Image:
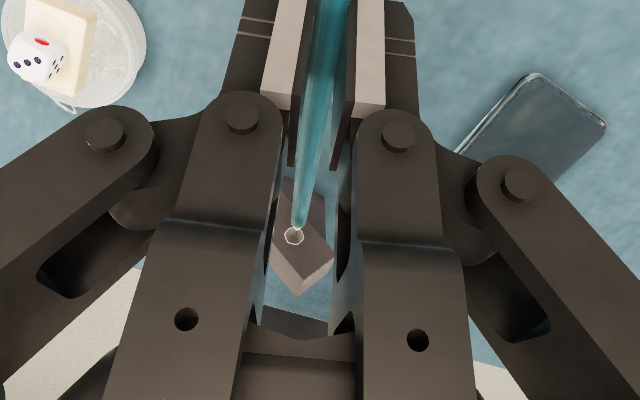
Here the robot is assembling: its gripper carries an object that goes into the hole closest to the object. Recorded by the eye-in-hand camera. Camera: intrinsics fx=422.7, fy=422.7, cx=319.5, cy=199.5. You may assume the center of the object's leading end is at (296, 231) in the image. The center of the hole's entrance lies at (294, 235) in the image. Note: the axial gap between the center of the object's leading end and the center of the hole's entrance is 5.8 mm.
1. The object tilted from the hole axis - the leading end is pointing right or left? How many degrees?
2 degrees right
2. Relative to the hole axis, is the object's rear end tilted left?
yes
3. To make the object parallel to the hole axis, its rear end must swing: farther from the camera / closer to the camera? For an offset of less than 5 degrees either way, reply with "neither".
farther
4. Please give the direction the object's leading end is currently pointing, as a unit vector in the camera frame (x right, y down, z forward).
[-0.10, 0.37, 0.92]
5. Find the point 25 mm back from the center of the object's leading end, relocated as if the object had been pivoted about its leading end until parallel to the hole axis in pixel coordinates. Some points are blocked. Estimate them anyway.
(303, 207)
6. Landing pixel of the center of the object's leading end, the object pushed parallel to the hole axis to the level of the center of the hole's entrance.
(295, 235)
